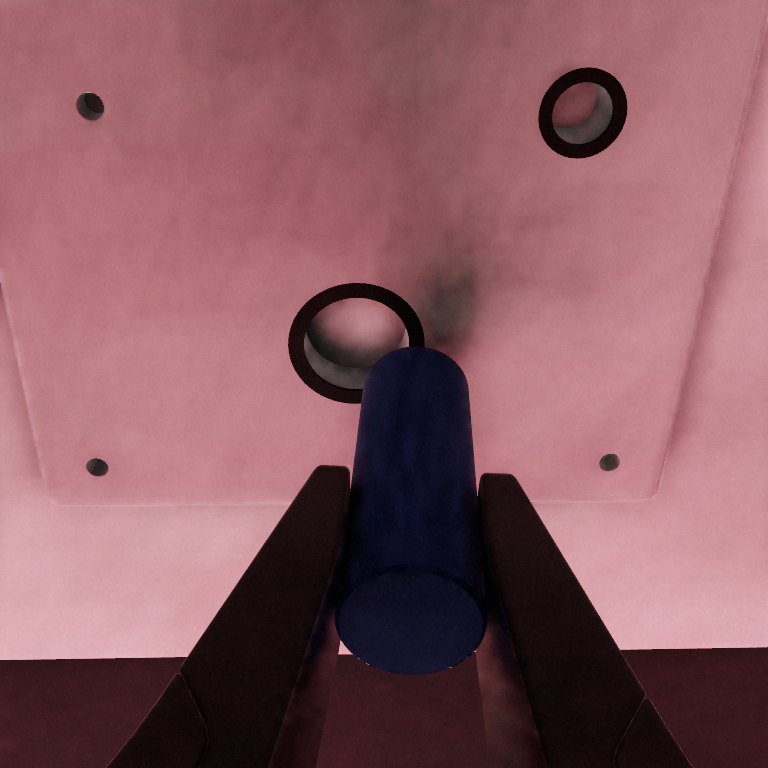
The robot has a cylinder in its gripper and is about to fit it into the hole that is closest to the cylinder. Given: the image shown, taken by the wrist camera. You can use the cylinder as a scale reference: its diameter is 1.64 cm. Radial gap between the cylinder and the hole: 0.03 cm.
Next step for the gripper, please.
Swing the cylinder's back end 5.1 degrees to the right, pivoting on its leading end. Shift the cylinder 8.7 mm to the left and 4.0 mm toward the viewer. Then push it straight in.
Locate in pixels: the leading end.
[415, 391]
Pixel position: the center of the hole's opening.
[356, 345]
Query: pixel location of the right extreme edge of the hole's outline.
[409, 340]
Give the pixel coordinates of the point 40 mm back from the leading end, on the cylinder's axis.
[411, 568]
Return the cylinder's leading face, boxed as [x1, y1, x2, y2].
[363, 345, 468, 435]
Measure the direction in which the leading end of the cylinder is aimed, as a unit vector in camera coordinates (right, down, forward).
[0.04, -0.50, 0.86]
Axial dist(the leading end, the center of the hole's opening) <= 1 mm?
No
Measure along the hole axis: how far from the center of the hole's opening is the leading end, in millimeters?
9.5 mm
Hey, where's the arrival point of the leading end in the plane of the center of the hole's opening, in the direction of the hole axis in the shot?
[411, 362]
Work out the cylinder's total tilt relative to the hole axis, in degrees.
5.1 degrees
